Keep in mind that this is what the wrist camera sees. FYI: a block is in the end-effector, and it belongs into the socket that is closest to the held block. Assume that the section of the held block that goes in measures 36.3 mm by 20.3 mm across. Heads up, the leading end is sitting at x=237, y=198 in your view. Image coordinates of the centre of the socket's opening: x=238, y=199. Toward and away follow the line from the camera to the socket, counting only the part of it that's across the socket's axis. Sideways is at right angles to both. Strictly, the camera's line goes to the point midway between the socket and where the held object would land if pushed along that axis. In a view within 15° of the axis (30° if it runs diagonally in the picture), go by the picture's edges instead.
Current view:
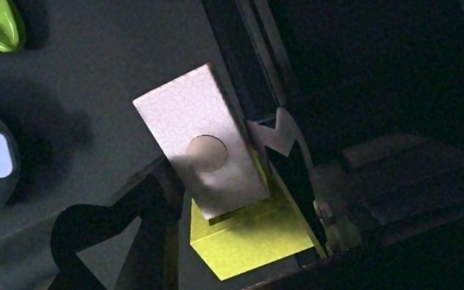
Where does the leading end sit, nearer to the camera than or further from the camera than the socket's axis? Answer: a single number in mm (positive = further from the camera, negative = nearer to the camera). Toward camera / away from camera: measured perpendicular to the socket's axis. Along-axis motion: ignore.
-2.2
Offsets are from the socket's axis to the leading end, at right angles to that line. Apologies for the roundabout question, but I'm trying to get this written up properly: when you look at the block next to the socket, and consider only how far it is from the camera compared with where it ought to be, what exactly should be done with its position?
Move it farther from the camera
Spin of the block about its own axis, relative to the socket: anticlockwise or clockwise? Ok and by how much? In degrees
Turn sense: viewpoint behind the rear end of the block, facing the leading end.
4.3 degrees clockwise
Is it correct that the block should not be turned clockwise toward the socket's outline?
Yes
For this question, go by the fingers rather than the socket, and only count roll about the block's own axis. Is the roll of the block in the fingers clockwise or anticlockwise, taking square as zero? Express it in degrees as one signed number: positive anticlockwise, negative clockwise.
-6.5
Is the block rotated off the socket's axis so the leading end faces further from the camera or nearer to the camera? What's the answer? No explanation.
nearer
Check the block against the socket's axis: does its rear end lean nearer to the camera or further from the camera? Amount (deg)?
8.8 degrees further
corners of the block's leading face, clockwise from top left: x=209, y=198, x=266, y=176, x=271, y=198, x=206, y=221
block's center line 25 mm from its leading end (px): x=217, y=161
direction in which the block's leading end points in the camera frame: [0.42, 0.84, 0.35]
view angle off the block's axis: 57.4 degrees
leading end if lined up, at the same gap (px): x=235, y=195
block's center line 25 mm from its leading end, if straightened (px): x=218, y=164
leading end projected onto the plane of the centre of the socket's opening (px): x=239, y=202
